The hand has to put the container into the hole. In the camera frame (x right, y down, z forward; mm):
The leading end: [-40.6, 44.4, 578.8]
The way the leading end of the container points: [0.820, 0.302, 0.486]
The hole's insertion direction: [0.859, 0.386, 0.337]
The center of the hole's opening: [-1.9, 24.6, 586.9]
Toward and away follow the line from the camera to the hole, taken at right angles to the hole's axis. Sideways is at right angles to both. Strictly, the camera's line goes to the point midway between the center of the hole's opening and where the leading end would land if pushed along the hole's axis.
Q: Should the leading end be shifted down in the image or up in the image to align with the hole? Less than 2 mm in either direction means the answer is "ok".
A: up

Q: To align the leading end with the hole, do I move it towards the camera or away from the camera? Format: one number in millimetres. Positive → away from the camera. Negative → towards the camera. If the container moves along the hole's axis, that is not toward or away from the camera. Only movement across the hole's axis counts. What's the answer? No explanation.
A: -4.0

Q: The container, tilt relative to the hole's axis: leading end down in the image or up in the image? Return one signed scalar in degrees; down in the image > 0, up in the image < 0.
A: -4.1

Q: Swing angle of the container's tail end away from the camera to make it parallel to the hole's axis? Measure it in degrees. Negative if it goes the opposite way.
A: 9.2
